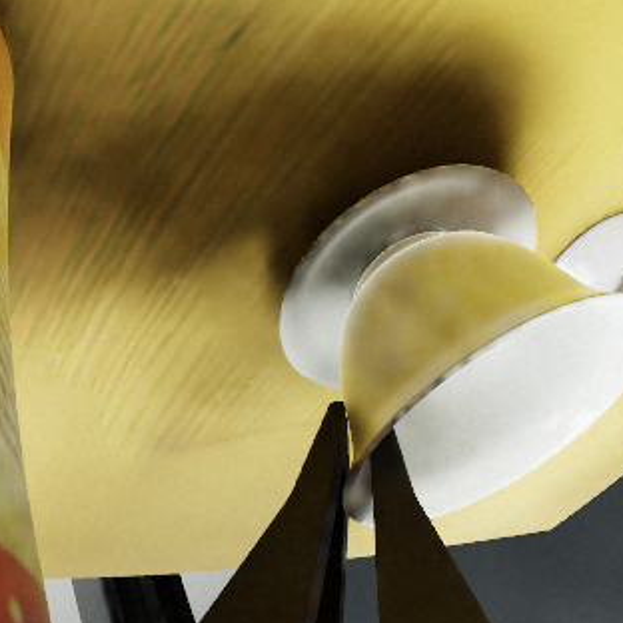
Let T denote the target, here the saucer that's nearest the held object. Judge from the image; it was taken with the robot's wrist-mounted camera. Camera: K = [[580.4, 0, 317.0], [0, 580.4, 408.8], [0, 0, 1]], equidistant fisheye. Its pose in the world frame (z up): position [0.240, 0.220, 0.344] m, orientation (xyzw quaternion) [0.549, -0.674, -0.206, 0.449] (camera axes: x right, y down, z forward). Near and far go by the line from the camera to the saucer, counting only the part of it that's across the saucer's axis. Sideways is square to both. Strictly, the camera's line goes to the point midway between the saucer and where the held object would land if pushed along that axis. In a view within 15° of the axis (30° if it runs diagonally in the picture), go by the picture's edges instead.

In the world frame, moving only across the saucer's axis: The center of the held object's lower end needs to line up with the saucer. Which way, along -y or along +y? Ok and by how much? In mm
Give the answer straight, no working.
-y, 10 mm
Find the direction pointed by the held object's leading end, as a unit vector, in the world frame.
[0.01, 0.00, -1.00]
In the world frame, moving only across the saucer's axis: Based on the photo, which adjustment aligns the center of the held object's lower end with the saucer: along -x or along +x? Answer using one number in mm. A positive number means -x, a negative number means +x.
15
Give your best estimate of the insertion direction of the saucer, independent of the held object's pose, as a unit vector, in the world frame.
[0.00, 0.00, -1.00]
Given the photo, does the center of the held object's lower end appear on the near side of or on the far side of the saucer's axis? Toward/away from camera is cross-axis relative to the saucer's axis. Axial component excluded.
Near side
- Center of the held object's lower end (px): (411, 282)
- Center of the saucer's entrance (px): (419, 292)
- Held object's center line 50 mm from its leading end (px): (507, 423)
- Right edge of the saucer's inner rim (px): (528, 215)
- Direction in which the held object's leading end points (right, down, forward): [-0.38, -0.78, 0.50]
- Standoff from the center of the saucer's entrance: 8 mm
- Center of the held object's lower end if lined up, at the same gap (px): (432, 309)
